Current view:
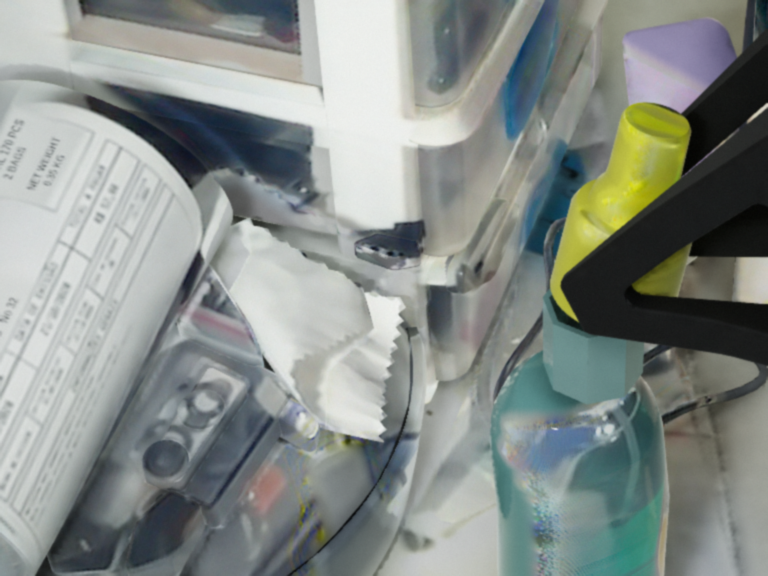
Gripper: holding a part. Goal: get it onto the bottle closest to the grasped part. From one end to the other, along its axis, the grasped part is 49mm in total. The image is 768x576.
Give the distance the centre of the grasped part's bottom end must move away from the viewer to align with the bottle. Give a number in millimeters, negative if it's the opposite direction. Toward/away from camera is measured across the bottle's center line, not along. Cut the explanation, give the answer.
2.4
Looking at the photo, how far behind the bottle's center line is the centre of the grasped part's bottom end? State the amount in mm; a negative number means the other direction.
-2.4
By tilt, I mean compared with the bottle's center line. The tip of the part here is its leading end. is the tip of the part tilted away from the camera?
no
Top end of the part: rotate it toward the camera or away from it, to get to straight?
Toward
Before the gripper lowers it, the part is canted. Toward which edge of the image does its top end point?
Right
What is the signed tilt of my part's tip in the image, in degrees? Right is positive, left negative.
-11°
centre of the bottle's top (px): (593, 301)
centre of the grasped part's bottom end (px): (611, 298)
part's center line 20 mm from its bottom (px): (629, 228)
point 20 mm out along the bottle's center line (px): (595, 238)
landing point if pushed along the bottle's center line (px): (610, 309)
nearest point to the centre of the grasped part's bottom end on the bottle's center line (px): (594, 291)
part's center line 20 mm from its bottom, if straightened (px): (612, 234)
